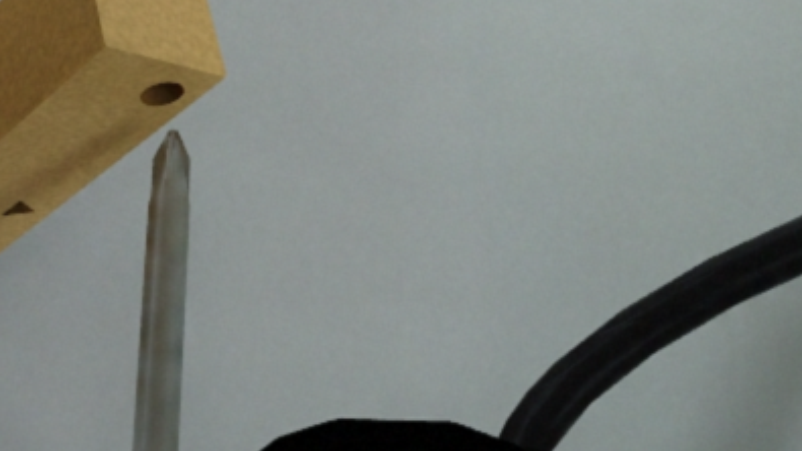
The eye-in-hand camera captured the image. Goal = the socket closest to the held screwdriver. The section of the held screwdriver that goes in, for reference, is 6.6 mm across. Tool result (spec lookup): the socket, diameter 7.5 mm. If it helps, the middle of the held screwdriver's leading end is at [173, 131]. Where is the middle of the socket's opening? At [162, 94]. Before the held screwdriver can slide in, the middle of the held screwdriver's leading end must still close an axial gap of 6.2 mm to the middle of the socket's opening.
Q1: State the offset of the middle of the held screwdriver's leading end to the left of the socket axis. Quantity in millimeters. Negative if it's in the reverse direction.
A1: -0.4
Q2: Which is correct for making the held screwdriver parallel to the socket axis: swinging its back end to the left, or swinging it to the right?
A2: right
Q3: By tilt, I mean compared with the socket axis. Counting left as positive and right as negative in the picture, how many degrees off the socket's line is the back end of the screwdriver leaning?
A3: 15°
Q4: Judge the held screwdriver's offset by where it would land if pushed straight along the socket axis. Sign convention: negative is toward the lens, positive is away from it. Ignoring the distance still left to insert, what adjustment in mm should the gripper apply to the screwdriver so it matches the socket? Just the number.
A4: -2.0
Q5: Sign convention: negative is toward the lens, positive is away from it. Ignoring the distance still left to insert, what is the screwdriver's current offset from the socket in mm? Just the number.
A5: 2.0
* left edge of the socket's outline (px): [139, 99]
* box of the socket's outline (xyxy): [139, 82, 184, 106]
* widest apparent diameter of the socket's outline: 45 px
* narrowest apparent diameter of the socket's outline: 22 px
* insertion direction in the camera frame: [-0.20, -0.83, 0.52]
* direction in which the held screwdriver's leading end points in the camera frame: [0.05, -0.86, 0.50]
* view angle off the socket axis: 61°
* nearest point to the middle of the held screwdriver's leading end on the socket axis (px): [169, 126]
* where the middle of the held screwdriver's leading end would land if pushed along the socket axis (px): [165, 99]
